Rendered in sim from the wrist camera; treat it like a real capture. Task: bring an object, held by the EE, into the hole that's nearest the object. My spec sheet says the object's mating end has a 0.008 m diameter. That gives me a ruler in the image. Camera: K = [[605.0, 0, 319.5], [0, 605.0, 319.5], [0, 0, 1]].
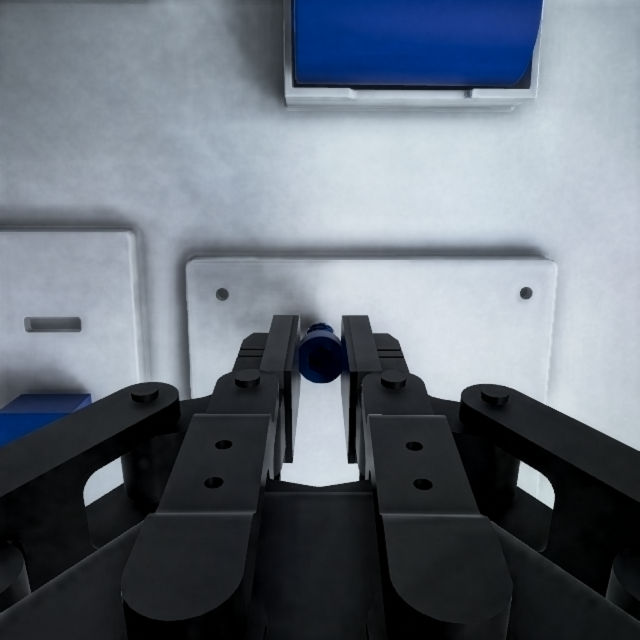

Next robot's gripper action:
It's lined up and straight, so push it straight in.
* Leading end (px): [319, 336]
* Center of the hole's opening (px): [320, 337]
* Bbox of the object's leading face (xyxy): [306, 323, 333, 349]
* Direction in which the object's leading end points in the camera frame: [-0.01, -0.19, 0.98]

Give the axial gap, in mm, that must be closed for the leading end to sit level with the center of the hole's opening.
Unclear from nearly end-on: roughly 0 to 4 mm. A side view would settle it.
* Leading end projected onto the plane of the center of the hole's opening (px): [319, 335]
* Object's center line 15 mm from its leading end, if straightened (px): [321, 349]
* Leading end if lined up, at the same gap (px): [320, 337]
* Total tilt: 2°
